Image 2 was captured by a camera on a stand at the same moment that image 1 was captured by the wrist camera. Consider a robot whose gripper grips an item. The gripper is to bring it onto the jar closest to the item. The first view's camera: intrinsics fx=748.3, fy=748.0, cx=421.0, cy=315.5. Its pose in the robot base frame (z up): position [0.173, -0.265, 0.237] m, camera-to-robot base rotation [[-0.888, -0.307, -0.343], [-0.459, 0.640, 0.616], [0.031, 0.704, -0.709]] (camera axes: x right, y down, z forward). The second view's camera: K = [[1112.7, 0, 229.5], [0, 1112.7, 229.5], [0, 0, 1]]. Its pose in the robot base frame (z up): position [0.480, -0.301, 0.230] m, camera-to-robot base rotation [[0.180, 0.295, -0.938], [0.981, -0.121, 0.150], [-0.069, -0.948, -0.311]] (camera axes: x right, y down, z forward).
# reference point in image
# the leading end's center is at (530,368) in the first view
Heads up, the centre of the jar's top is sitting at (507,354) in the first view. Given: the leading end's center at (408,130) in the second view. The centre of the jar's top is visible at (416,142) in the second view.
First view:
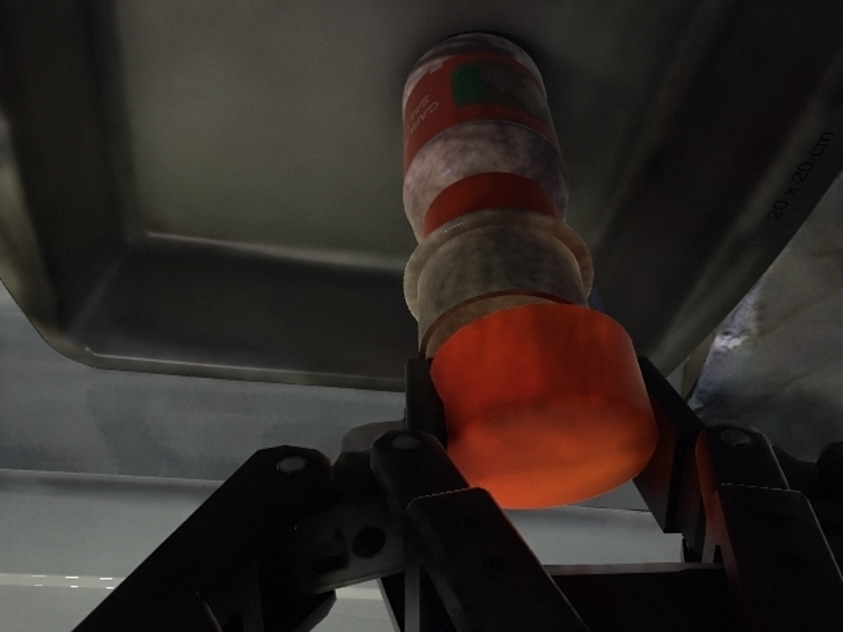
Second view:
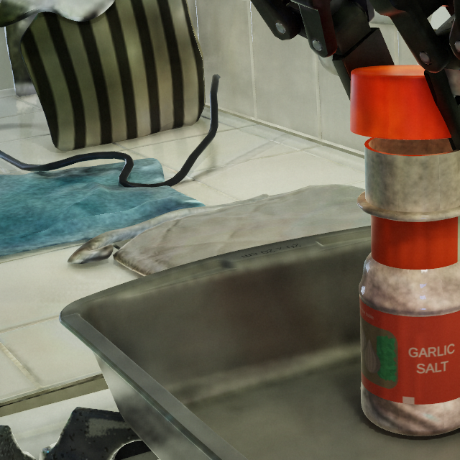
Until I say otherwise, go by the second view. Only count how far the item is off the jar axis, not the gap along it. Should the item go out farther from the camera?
No
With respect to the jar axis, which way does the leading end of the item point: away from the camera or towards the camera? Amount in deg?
5 degrees towards
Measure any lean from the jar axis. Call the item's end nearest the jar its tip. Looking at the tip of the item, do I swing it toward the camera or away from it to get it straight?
Away
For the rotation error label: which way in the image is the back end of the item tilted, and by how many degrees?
Right, 3°
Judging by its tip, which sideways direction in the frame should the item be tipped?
Right
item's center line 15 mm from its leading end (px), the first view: (541,428)
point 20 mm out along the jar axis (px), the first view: (519,429)
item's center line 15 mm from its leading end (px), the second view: (409,90)
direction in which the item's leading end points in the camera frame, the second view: [0.01, 0.97, 0.23]
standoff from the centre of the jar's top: 3.4 mm
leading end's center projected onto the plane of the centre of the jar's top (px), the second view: (409,140)
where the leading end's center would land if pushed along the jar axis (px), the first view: (528,356)
